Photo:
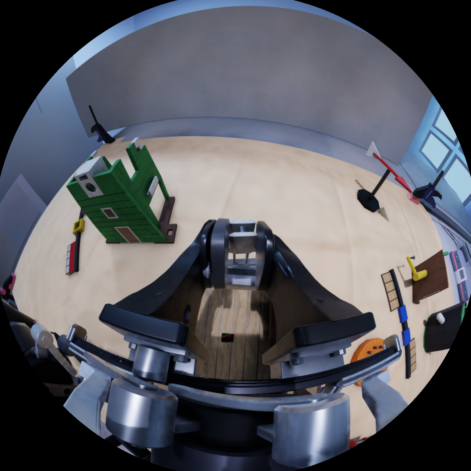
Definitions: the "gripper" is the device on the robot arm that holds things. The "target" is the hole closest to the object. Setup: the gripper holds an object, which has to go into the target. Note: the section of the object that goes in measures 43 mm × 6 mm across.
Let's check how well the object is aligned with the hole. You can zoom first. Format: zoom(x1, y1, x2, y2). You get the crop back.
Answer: zoom(220, 210, 320, 310)
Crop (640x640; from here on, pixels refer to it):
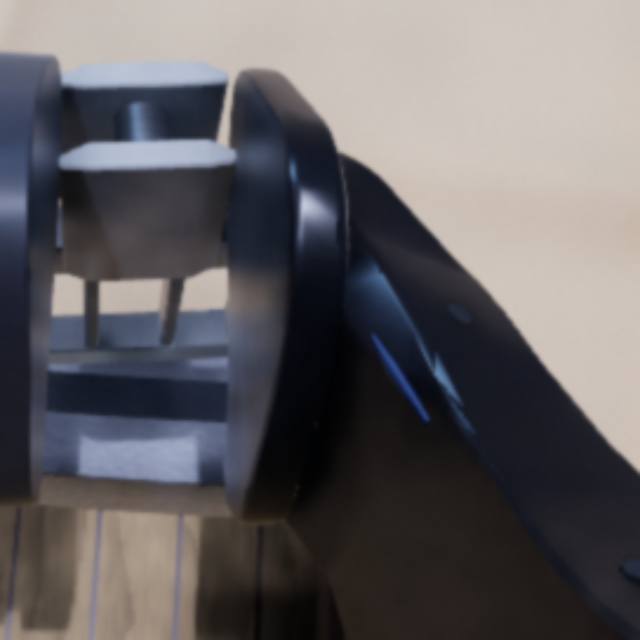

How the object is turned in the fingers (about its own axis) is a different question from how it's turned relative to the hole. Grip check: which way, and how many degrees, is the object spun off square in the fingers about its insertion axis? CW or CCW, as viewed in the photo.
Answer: CCW 5°

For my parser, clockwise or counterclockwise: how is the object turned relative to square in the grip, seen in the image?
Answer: counterclockwise

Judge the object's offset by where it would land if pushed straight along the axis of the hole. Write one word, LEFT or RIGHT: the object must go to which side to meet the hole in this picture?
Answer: RIGHT

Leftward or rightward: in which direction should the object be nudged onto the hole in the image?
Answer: Rightward

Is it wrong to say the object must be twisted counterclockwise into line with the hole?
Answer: Yes

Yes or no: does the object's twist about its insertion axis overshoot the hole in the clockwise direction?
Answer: No

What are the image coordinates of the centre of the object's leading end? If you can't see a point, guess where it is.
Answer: (126, 352)

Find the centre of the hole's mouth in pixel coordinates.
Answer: (135, 397)

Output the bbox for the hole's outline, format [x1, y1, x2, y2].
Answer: [0, 367, 267, 424]

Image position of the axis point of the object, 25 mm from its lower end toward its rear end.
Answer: (132, 284)

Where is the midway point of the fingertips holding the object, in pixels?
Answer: (146, 107)

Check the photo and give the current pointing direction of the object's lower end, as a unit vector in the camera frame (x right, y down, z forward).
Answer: [-0.01, 0.52, 0.85]

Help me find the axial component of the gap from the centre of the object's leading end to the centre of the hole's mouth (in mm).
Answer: 14.1

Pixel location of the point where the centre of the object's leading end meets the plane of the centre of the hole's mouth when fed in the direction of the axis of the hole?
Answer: (124, 383)

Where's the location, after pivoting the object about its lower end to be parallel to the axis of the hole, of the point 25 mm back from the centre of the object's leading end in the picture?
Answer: (131, 284)
